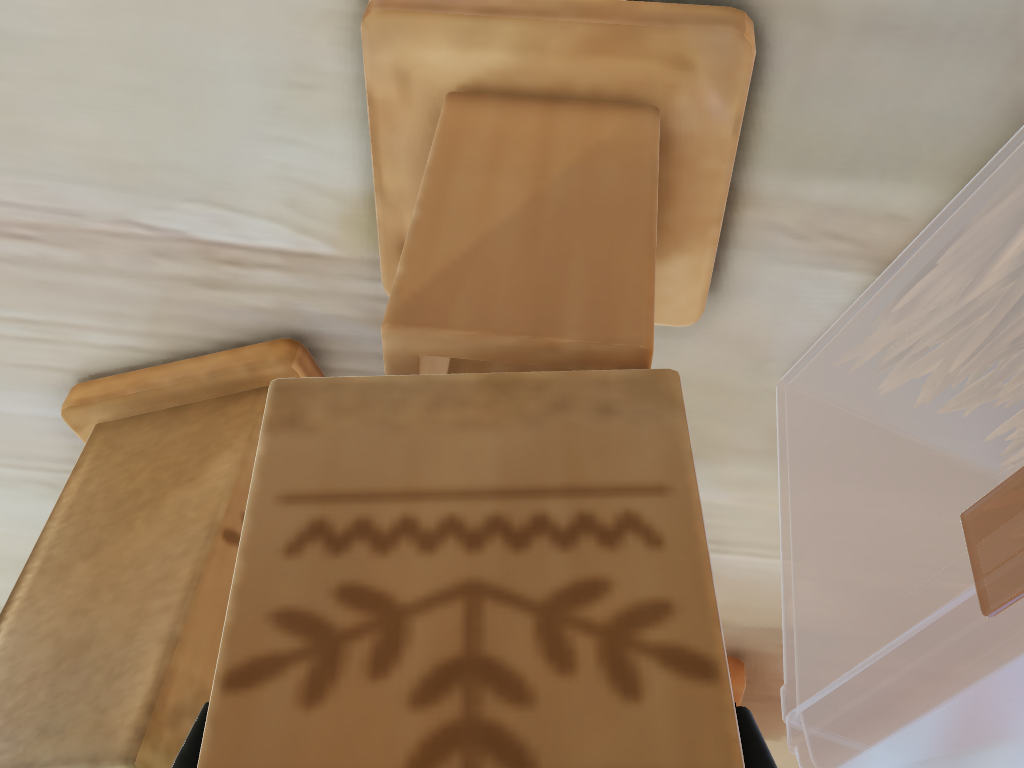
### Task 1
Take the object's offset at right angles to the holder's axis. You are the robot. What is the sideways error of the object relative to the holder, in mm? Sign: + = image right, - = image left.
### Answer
-2 mm

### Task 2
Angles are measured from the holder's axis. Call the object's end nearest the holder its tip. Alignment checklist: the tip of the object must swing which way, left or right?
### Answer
right

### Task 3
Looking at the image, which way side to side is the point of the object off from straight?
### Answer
Left

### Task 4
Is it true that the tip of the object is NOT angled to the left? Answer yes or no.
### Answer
no

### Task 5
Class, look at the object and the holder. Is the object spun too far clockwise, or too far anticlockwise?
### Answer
anticlockwise

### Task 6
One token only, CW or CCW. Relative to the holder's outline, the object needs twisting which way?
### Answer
CW
